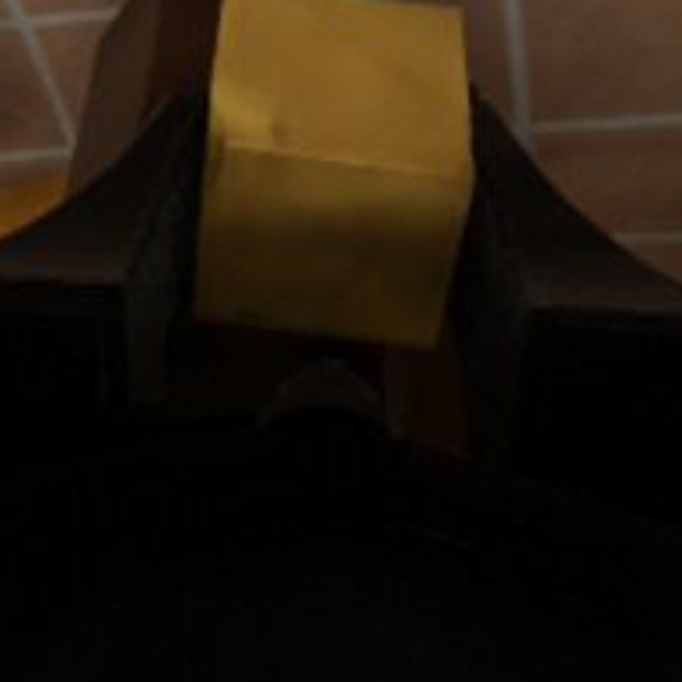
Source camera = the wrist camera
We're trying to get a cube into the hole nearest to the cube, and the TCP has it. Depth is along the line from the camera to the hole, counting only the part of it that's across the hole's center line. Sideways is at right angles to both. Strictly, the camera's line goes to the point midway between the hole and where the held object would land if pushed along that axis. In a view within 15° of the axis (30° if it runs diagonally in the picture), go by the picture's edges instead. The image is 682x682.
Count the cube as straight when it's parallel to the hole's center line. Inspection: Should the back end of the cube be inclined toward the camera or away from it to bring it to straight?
The back end should be inclined 10° away from the camera.

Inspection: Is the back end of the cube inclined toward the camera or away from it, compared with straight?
The back end is inclined 10° toward the camera.

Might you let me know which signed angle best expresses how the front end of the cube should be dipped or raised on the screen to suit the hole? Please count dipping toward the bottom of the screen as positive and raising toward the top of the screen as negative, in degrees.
-24°

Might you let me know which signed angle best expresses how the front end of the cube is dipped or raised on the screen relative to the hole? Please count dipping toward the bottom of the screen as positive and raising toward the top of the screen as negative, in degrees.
+24°

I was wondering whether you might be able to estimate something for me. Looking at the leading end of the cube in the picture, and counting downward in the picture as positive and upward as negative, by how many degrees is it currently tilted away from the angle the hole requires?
+24°
